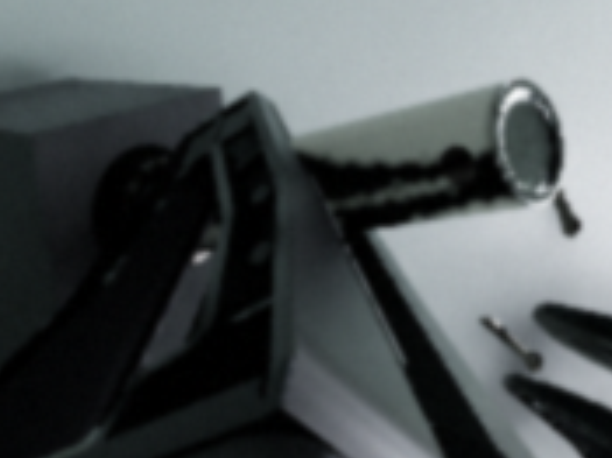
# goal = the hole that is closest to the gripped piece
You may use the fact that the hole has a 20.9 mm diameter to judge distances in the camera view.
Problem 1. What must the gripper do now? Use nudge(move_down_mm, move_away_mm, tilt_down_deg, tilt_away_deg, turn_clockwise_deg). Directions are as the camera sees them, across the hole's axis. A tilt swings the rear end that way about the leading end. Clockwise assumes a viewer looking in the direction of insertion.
nudge(0.1, -2.3, 15, 3, 0)
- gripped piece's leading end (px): [167, 214]
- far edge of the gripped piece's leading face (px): [210, 223]
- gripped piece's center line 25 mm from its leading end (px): [279, 192]
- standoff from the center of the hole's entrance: 2.8 mm
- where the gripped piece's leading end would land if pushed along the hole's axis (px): [157, 211]
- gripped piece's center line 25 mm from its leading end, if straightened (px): [278, 239]
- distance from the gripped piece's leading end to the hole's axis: 2.3 mm
